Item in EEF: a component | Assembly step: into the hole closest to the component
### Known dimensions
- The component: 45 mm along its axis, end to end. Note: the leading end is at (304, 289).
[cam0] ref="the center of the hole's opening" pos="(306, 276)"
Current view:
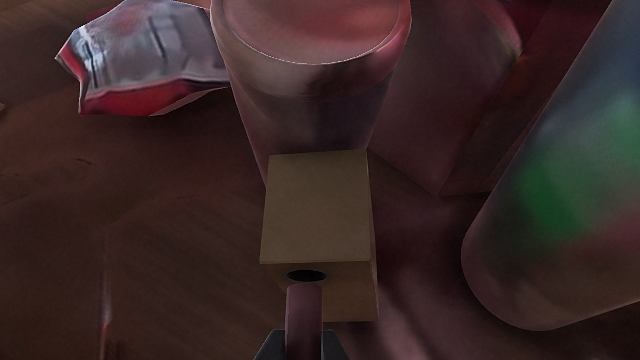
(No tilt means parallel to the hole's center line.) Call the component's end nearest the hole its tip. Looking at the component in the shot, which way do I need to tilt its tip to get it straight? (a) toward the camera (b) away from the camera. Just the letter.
a

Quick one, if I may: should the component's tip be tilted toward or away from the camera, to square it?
Toward
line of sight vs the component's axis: 69 deg
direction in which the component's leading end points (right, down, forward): [0.01, -0.81, 0.58]
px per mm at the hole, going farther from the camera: 1.0
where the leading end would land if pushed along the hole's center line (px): (305, 274)
